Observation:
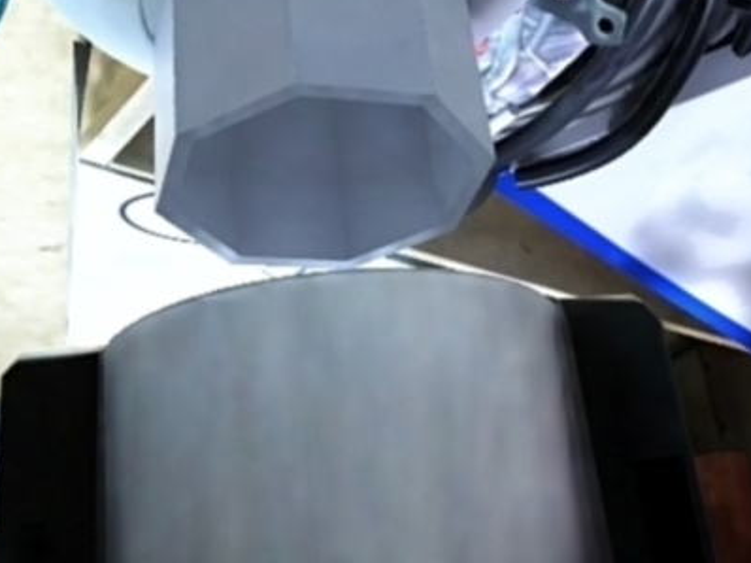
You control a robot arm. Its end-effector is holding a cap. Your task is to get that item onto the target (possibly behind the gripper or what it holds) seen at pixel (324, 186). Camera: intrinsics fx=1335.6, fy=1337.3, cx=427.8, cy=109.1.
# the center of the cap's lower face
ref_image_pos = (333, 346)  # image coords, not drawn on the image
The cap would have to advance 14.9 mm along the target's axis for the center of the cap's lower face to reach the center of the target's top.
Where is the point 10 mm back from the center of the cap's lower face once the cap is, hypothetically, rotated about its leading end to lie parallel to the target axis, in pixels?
(345, 482)

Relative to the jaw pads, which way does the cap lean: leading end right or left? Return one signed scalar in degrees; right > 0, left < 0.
0

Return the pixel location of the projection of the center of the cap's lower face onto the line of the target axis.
(340, 359)

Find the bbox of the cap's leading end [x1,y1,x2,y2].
[99, 264, 559, 407]

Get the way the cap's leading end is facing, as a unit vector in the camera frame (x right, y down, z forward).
[-0.11, -0.89, 0.44]

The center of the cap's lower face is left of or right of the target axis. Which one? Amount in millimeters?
0.3 mm left

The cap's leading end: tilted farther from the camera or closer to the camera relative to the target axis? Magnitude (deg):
10° closer

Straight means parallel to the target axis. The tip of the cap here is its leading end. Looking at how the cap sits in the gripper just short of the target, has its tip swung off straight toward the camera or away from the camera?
Its tip has swung 10° toward the camera.

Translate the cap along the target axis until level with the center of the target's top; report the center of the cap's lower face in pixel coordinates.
(318, 171)

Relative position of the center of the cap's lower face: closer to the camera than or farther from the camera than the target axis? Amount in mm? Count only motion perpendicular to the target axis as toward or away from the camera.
2.2 mm closer

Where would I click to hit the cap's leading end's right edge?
(558, 323)
